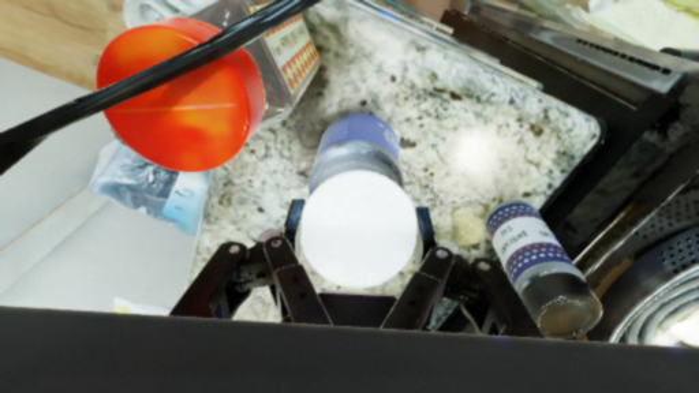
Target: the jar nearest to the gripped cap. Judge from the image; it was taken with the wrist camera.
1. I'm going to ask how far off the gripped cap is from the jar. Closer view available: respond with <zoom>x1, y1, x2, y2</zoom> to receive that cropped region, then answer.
<zoom>300, 150, 490, 340</zoom>
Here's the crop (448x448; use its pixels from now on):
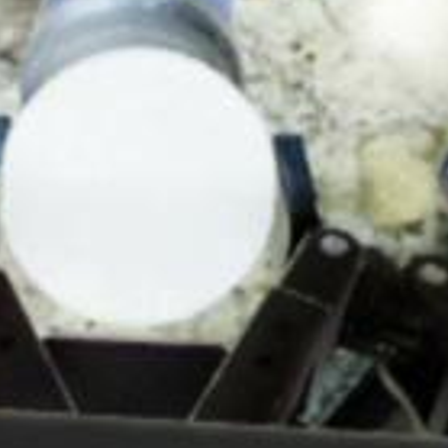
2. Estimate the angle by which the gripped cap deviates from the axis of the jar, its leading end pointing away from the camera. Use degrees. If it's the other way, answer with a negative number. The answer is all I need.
+27
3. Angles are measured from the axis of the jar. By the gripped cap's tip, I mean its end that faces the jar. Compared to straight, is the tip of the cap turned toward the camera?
No
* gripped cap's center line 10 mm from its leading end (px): (137, 189)
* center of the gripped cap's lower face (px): (137, 181)
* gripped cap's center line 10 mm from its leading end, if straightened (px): (135, 207)
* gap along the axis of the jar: 2.5 cm
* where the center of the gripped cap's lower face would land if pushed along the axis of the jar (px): (139, 125)
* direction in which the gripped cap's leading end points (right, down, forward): [0.02, -0.10, 0.99]
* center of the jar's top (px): (127, 123)
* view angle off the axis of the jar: 33 deg
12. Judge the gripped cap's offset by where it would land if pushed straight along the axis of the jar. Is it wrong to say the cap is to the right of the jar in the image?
No
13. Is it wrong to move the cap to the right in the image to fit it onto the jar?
Yes
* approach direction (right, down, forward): [0.05, -0.53, 0.84]
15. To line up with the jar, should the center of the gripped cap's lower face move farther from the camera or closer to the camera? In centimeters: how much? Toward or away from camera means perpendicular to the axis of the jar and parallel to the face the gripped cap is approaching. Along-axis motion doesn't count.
0.0 cm
